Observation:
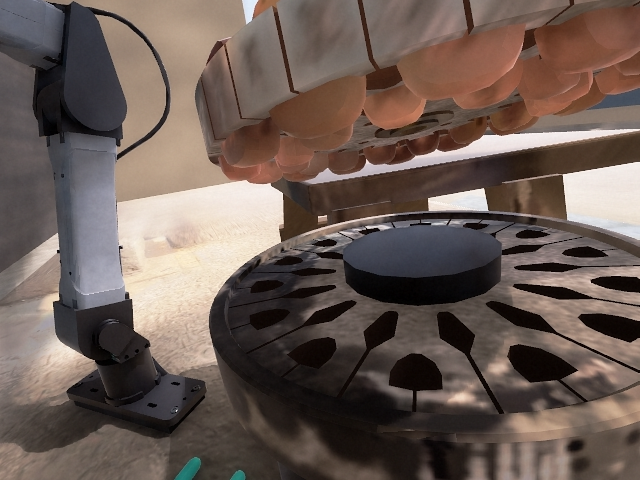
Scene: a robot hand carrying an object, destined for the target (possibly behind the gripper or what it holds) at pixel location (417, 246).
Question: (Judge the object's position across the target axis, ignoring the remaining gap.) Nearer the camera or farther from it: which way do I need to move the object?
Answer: Farther from it.

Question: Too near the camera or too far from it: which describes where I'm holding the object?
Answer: Too near the camera.

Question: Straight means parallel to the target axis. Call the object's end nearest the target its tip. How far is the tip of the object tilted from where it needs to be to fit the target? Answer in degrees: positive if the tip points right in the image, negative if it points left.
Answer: +7°

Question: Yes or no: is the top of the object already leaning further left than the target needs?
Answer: yes

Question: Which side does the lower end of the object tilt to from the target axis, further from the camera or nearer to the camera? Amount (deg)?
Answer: 11° nearer
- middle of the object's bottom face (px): (416, 145)
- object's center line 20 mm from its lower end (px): (405, 84)
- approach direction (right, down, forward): [0.13, 0.95, 0.29]
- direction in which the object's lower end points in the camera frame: [0.21, 0.98, 0.08]
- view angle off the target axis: 71°
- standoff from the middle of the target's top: 0.0394 m
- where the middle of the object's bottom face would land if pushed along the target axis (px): (422, 255)
